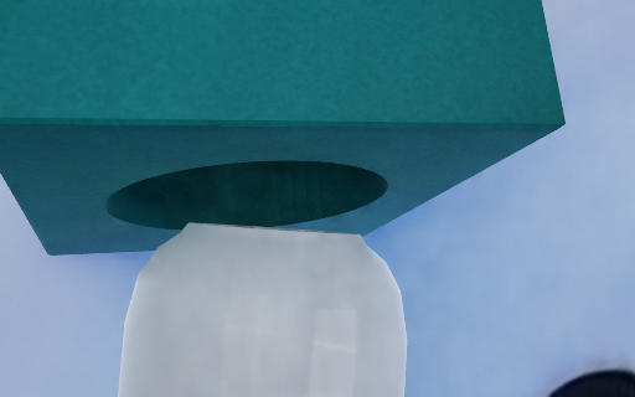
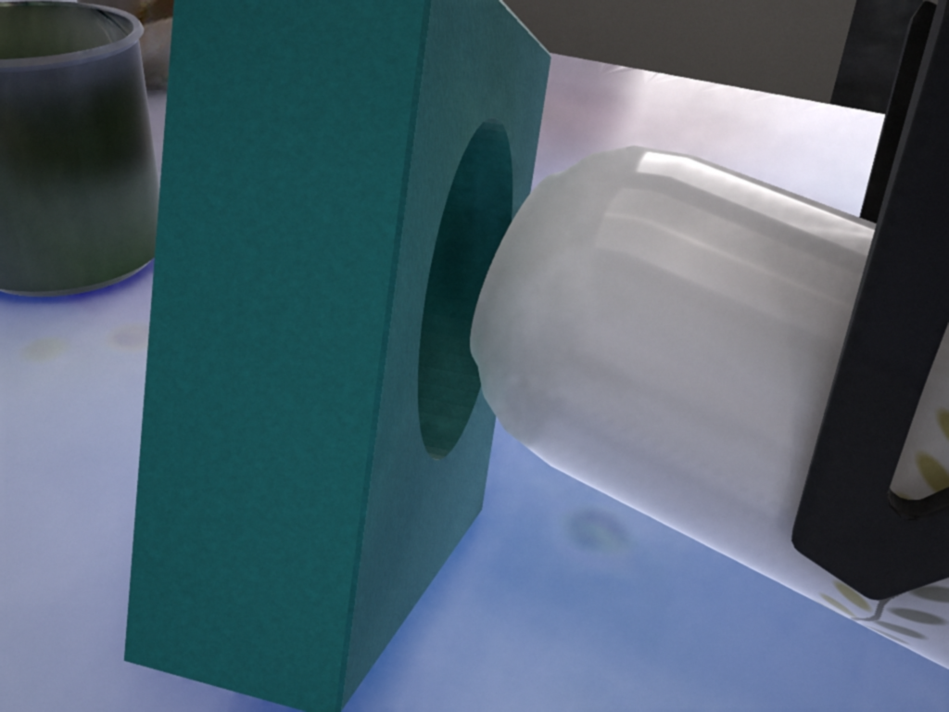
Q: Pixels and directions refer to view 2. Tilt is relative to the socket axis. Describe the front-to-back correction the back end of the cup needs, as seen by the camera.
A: Leaning away from the camera
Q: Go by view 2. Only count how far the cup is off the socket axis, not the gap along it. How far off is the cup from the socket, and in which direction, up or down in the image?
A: 5.8 mm up
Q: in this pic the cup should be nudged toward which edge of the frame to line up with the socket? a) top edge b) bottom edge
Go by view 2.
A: b
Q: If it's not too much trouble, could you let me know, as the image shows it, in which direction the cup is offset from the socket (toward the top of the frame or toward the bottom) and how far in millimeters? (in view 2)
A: Toward the top of the frame, 5.8 mm
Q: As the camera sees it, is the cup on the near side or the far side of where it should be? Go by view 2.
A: the far side
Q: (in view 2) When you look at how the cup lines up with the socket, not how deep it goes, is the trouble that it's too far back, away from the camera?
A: Yes
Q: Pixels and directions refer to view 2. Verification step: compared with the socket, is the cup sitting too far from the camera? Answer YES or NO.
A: YES
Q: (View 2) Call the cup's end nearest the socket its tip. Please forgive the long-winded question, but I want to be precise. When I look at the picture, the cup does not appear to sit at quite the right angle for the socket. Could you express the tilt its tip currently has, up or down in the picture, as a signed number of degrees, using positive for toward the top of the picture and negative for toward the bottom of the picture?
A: +14°
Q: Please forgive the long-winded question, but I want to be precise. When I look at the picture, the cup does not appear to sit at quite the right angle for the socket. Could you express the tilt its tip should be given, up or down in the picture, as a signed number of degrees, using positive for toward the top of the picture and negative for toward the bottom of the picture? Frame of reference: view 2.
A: -14°
